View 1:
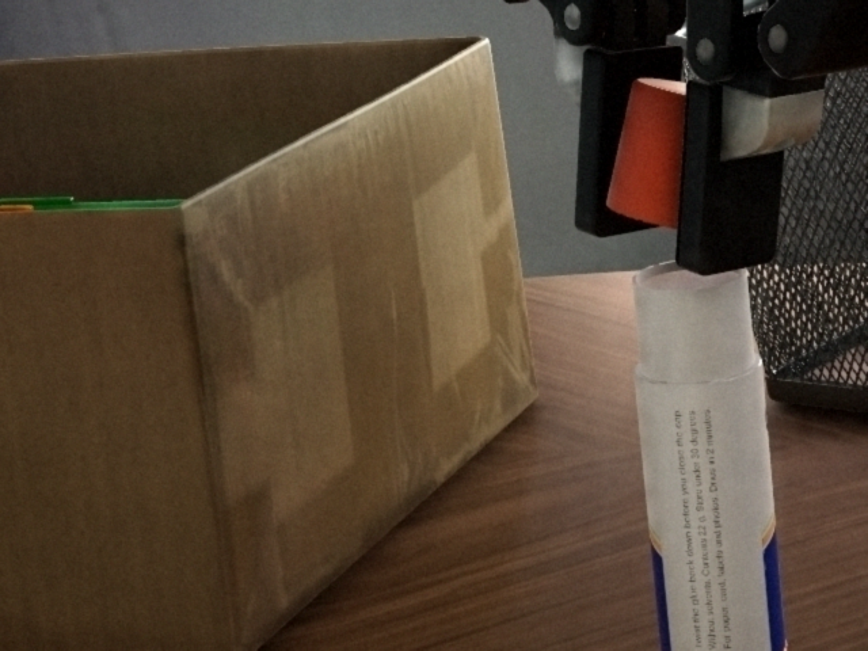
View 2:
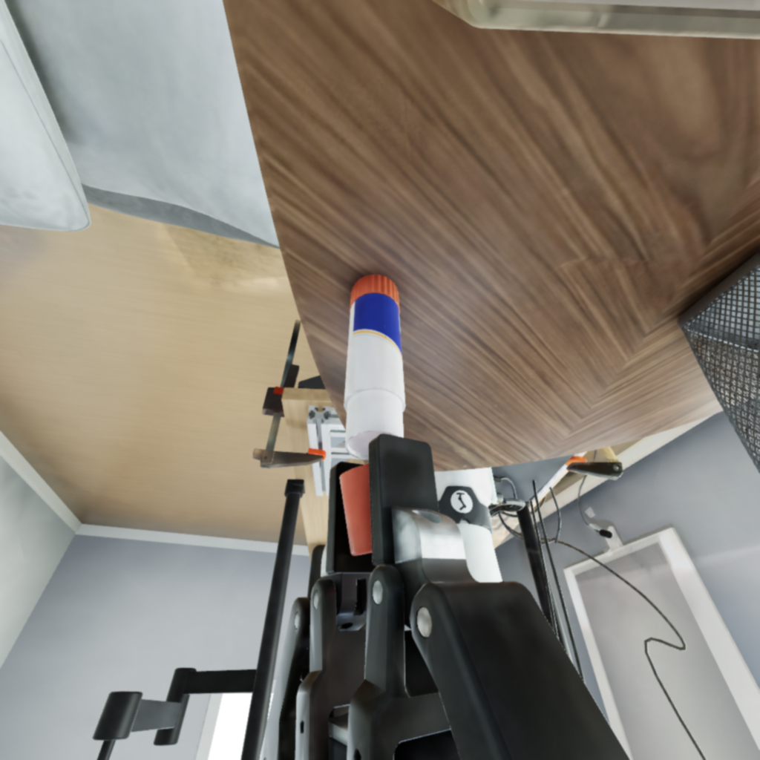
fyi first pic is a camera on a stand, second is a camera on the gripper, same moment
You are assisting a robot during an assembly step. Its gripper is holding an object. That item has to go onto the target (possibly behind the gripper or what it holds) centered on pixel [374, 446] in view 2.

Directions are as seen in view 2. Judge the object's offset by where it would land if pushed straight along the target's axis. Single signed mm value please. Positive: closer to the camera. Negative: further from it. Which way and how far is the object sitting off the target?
2.9
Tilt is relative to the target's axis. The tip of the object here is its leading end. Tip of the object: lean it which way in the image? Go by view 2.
Right
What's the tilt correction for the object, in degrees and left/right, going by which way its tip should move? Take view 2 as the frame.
10° right
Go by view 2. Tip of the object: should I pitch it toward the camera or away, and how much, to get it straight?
Away, 15°
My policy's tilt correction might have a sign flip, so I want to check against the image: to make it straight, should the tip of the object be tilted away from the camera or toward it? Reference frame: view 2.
The tip should be tilted away from the camera.
